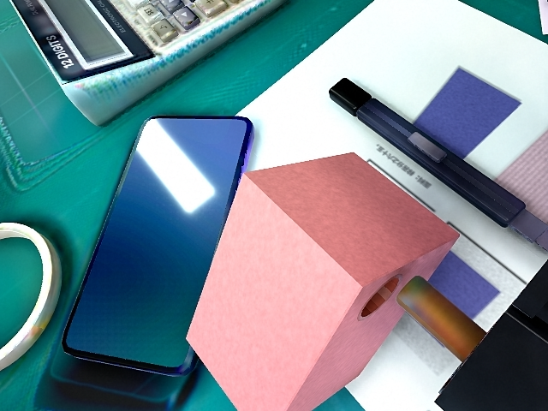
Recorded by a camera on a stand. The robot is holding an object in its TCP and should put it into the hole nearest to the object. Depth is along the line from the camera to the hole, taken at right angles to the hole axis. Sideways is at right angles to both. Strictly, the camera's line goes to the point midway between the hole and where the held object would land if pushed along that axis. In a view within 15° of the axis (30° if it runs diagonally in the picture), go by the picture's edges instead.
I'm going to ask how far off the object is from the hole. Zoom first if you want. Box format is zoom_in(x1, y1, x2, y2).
zoom_in(310, 210, 460, 360)
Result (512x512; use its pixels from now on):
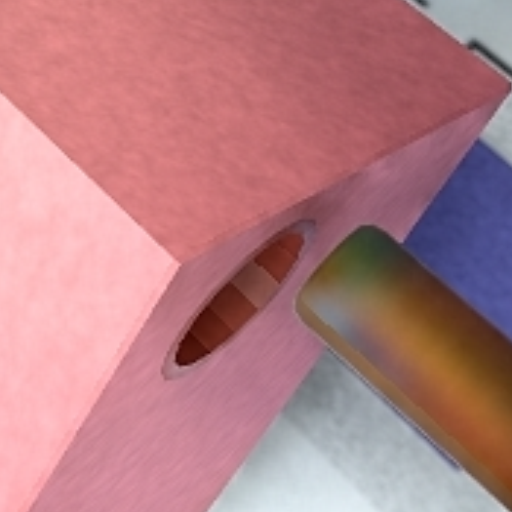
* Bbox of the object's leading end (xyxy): [285, 217, 366, 304]
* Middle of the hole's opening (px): (240, 300)
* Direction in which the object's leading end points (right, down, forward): [-0.68, -0.63, 0.37]
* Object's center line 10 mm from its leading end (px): (414, 340)
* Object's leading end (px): (325, 261)
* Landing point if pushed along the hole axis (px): (300, 238)

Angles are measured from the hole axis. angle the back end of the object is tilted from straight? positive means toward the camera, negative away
-7.6°
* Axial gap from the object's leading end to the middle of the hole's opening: 3.1 mm
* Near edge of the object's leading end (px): (323, 256)
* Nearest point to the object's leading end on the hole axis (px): (265, 324)
